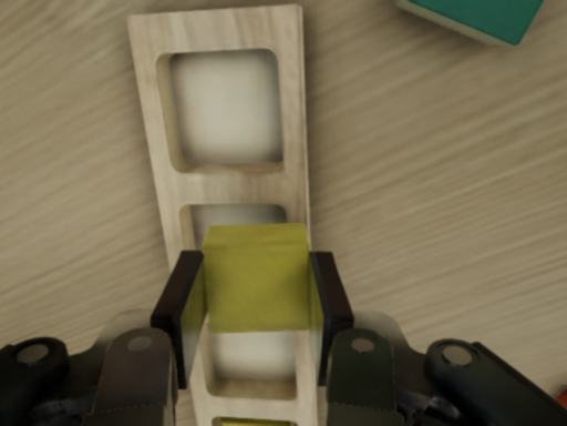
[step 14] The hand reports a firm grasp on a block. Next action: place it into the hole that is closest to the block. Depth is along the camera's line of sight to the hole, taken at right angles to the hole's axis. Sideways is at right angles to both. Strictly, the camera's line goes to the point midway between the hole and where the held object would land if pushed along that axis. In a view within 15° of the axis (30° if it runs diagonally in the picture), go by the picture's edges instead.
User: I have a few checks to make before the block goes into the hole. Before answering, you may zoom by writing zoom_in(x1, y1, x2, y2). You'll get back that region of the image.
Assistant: zoom_in(90, 50, 420, 380)
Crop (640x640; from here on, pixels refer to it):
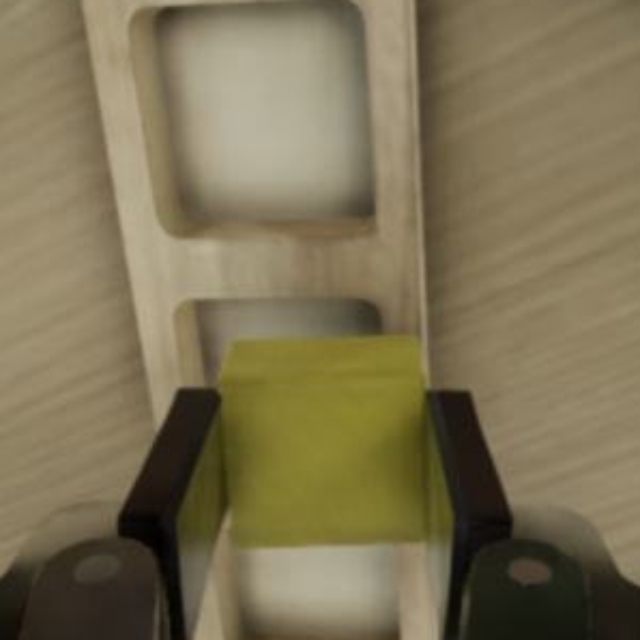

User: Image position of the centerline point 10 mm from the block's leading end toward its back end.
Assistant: (326, 445)

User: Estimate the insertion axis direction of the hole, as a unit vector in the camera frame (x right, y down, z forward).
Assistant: [0.12, -0.38, 0.92]

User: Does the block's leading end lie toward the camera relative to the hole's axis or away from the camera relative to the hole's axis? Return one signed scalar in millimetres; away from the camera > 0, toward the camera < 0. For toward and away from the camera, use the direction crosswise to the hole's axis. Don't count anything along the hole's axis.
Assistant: -6.4

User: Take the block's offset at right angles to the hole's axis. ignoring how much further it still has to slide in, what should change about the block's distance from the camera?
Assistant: make it farther

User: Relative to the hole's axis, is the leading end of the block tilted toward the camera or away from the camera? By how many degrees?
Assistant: 4° away

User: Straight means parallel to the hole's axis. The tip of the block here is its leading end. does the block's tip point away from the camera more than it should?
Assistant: yes

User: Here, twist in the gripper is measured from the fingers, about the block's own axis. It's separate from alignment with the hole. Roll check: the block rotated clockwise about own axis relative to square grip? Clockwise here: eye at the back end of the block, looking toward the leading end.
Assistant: no

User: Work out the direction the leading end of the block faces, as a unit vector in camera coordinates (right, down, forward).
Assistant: [-0.02, -0.36, 0.93]

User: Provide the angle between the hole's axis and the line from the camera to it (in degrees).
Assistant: 31

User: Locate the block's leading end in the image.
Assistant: (328, 416)

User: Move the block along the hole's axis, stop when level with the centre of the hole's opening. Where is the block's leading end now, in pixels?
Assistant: (339, 386)

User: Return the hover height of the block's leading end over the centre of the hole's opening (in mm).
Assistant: 11.7

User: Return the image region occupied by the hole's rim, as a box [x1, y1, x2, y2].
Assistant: [169, 298, 391, 484]

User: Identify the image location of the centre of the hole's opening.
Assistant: (283, 395)

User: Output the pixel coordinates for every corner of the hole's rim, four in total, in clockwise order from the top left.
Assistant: (169, 299), (381, 298), (391, 484), (197, 479)

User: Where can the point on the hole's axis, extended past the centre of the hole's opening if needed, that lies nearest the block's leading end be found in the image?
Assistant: (269, 425)

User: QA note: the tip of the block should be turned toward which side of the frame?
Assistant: Right

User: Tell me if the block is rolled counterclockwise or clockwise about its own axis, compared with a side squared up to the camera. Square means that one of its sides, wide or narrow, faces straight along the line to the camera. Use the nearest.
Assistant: counterclockwise

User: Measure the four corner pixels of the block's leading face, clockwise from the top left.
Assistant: (230, 338), (418, 332), (420, 489), (245, 495)

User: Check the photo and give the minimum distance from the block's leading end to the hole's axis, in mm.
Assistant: 11.2
